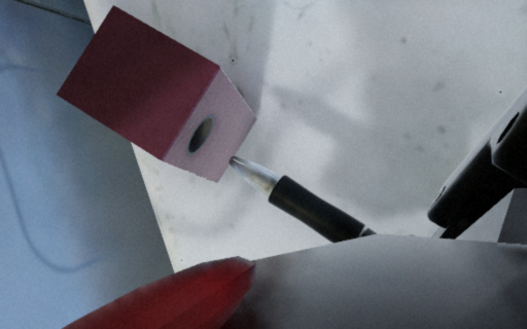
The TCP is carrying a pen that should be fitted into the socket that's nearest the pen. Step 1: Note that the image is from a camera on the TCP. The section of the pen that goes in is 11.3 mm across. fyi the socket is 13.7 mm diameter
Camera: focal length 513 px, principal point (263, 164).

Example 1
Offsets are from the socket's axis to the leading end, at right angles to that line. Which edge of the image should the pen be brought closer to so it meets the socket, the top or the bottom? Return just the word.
top

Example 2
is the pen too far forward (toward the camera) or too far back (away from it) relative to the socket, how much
too far back, 8 mm

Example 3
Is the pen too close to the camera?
No.
